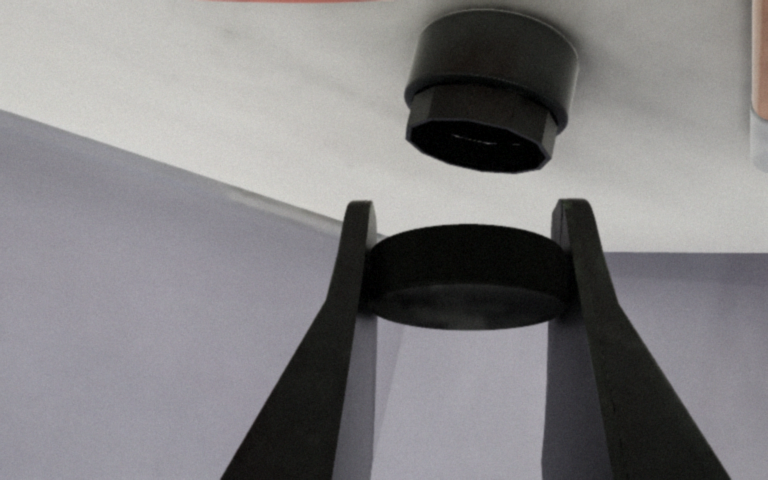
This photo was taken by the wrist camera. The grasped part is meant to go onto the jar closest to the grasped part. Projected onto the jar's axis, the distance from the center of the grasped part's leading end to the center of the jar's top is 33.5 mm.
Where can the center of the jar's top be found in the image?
[475, 148]

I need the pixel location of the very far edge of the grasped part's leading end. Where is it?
[460, 286]

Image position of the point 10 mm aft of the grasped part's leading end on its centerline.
[464, 298]

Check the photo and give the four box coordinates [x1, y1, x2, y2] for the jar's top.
[405, 118, 549, 173]

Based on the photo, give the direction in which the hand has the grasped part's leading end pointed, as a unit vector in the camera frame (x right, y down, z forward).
[0.04, -0.93, 0.35]

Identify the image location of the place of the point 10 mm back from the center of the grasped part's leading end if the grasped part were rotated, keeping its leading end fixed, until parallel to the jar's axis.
[455, 298]

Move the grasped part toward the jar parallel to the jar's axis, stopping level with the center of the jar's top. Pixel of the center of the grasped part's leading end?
[491, 132]

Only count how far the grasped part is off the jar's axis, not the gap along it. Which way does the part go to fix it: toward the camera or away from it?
Away from the camera, 14.3 mm.

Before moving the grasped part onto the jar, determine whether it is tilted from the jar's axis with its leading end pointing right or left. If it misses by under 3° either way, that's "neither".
Left

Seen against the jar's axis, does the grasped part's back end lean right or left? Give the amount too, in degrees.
12° right

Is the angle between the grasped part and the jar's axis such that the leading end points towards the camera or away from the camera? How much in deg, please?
11° away

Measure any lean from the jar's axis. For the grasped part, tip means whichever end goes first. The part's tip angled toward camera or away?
away

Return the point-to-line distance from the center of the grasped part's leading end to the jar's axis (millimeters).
14.7
